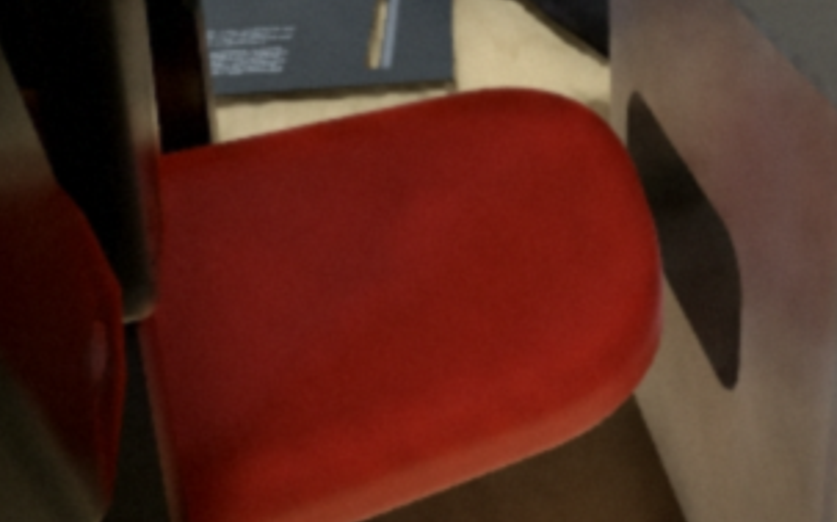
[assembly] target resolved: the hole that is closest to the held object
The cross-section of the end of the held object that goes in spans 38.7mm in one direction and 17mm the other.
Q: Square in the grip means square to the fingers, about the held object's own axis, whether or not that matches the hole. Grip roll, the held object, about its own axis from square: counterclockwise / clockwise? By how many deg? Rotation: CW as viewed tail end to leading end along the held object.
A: clockwise, 21°
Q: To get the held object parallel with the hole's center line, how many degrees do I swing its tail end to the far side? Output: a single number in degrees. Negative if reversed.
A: -7
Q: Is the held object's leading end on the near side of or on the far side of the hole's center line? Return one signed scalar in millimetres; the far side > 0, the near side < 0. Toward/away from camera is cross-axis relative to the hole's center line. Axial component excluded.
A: -4
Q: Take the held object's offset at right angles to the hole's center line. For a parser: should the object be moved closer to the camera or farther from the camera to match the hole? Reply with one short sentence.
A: It should be moved farther from the camera.
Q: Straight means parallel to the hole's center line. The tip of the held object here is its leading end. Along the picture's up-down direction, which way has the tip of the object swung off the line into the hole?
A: Upward
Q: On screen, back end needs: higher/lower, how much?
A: Higher, 7°
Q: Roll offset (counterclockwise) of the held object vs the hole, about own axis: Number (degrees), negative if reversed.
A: -27
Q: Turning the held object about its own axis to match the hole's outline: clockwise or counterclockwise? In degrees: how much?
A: counterclockwise, 27°
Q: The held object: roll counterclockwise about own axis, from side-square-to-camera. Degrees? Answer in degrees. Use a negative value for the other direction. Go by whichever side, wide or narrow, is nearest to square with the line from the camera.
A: 29
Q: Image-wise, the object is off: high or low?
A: High
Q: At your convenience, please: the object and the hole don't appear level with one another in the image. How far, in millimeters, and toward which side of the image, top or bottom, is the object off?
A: Toward the top, 1 mm
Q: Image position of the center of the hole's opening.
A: (674, 223)
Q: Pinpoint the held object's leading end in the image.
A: (646, 217)
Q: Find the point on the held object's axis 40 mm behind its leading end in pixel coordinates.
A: (249, 331)
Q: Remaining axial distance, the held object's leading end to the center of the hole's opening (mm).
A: 4 mm
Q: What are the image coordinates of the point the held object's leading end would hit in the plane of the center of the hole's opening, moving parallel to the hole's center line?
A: (682, 211)
